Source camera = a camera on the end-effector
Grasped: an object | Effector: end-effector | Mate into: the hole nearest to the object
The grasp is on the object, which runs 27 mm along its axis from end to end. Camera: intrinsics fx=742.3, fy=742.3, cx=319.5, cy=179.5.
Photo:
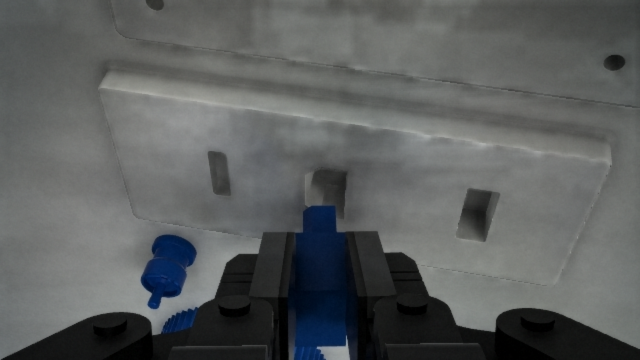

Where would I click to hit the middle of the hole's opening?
(325, 193)

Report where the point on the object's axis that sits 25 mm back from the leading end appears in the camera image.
(320, 313)

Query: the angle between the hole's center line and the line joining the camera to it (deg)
51 degrees

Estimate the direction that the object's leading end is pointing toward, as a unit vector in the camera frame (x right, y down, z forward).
[-0.02, -0.70, 0.72]

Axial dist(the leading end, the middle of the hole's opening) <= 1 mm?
no

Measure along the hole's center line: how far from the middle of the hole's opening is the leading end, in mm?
8 mm

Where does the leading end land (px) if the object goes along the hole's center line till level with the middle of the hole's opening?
(325, 202)

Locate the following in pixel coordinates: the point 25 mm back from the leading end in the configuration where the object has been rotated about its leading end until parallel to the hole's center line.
(297, 316)

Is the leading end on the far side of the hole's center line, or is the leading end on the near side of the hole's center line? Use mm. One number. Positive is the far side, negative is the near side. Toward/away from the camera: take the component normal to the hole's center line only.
4

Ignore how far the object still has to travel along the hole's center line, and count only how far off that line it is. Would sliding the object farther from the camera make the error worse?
Yes

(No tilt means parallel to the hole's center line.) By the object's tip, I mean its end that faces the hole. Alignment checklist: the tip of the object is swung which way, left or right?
left

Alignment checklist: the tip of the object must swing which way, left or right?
right

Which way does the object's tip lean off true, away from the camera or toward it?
Away

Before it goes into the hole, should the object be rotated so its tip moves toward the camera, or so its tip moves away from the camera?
It should be rotated so its tip moves toward the camera.

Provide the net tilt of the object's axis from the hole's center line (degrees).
13 degrees
